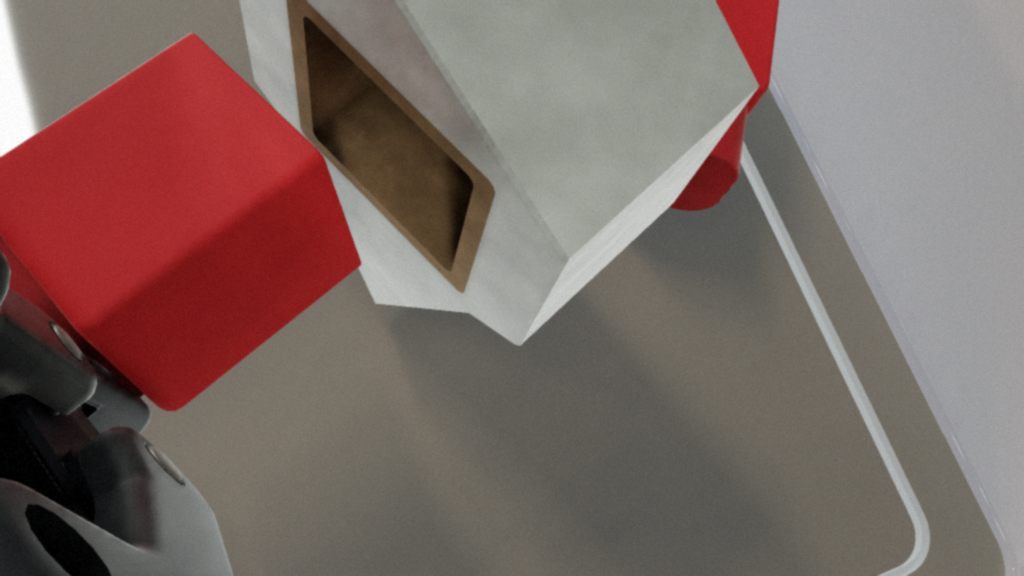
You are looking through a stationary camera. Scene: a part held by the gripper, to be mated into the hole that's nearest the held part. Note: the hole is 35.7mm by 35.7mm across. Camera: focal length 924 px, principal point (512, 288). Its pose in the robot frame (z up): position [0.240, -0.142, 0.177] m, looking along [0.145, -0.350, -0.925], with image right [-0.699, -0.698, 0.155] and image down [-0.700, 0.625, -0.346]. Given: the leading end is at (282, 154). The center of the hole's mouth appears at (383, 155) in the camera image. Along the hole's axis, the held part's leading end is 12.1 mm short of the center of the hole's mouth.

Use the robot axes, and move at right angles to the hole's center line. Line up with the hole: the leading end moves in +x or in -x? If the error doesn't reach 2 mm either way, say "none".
-x
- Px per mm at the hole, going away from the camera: 2.1
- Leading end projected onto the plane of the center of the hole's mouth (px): (341, 111)
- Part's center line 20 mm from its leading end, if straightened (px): (176, 232)

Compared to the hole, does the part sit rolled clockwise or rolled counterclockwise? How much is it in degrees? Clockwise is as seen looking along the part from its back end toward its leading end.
Counterclockwise, 12.1°

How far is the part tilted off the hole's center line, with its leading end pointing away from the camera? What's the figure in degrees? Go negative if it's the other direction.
-3.3

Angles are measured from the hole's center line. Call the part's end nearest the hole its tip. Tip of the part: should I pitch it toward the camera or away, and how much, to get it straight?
Away, 3.3°

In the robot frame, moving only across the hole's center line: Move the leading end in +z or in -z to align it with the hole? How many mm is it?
-z, 0.6 mm
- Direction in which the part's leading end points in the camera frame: [0.72, -0.62, 0.30]

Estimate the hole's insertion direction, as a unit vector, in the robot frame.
[0.00, -1.00, 0.00]

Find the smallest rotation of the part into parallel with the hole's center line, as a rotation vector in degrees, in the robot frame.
[3, 0, 2]
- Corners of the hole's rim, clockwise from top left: (302, 12), (474, 181), (450, 274), (313, 135)

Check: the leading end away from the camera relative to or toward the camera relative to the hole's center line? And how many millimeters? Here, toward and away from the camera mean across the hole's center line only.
Away, 3.3 mm

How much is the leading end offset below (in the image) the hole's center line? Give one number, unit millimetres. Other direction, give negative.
-9.5

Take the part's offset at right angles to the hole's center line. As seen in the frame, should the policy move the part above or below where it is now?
Below
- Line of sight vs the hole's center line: 70.4°
